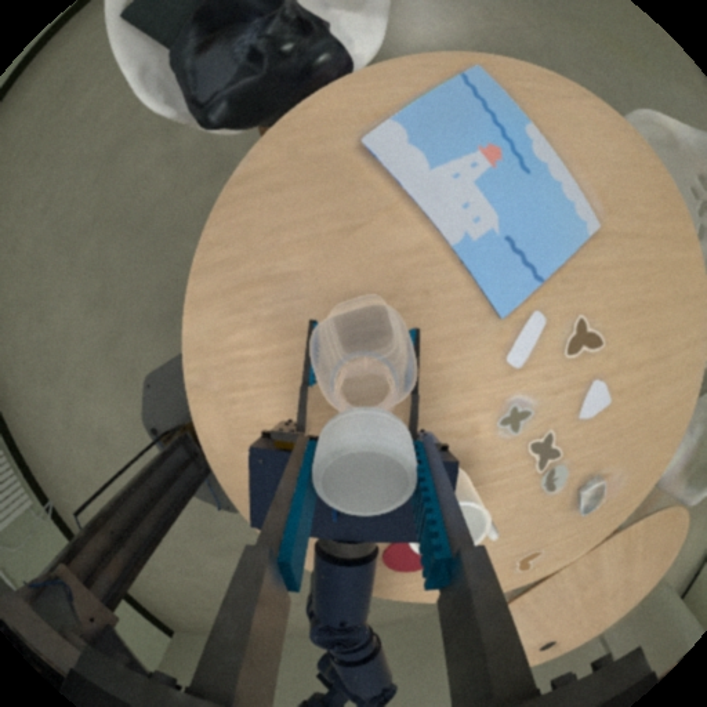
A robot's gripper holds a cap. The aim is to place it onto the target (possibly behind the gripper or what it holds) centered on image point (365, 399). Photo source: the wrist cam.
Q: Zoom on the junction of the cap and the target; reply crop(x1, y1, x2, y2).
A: crop(290, 320, 460, 490)
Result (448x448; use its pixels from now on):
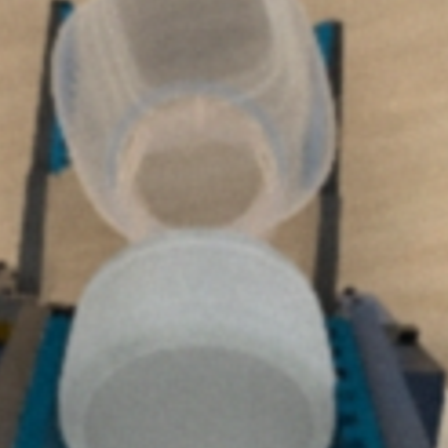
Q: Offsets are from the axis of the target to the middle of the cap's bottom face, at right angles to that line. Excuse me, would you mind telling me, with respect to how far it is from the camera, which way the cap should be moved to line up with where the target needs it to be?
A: Nearer the camera
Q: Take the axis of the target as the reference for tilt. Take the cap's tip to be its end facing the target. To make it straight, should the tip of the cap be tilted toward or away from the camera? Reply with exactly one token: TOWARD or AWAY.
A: AWAY
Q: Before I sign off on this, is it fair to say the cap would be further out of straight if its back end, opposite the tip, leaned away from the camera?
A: Yes
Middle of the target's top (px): (199, 207)
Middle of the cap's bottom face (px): (198, 323)
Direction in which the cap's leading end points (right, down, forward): [0.03, -0.33, 0.94]
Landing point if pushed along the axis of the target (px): (197, 250)
